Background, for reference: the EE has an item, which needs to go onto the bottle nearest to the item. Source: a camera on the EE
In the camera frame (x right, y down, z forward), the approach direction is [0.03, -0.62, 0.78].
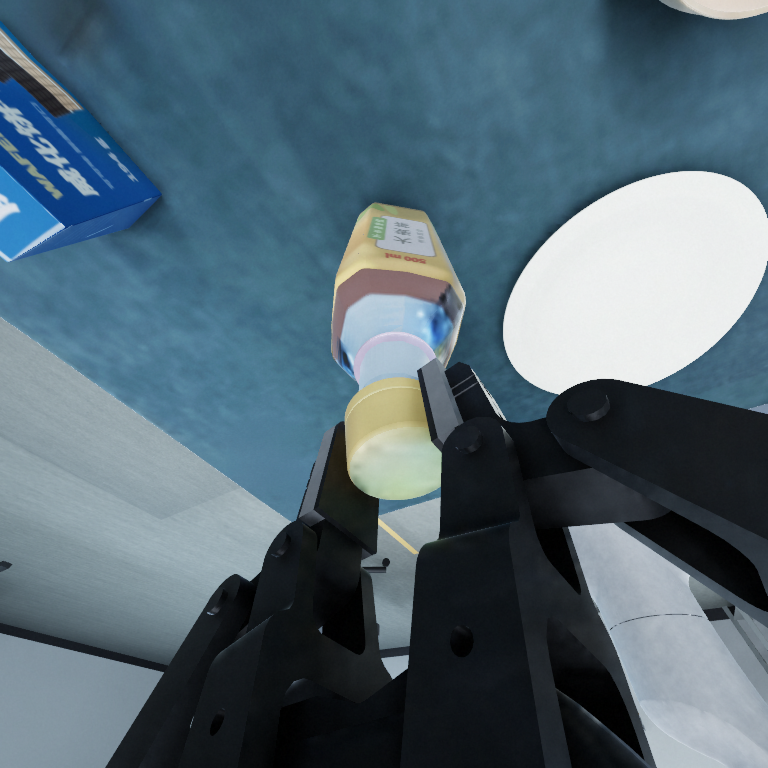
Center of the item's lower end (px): (394, 416)
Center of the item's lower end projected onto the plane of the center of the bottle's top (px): (394, 397)
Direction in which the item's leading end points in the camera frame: [-0.10, -0.59, 0.80]

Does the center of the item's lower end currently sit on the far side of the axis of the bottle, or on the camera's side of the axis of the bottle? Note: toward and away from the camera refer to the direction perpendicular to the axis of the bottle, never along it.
Camera's side

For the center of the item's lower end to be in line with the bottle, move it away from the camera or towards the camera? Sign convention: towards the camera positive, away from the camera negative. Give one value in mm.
-2.6
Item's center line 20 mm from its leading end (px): (403, 465)

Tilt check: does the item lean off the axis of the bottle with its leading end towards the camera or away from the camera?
Away

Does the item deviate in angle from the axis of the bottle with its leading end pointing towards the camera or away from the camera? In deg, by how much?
Away, 2°

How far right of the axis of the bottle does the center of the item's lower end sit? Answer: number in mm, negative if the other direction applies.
-0.6

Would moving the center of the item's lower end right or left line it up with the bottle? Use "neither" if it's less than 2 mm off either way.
neither
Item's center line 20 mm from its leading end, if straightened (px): (393, 467)
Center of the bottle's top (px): (395, 402)

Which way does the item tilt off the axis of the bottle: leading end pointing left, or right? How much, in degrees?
Left, 8°

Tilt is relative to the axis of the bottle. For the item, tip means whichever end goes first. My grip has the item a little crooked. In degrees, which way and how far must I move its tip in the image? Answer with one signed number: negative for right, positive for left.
-8°
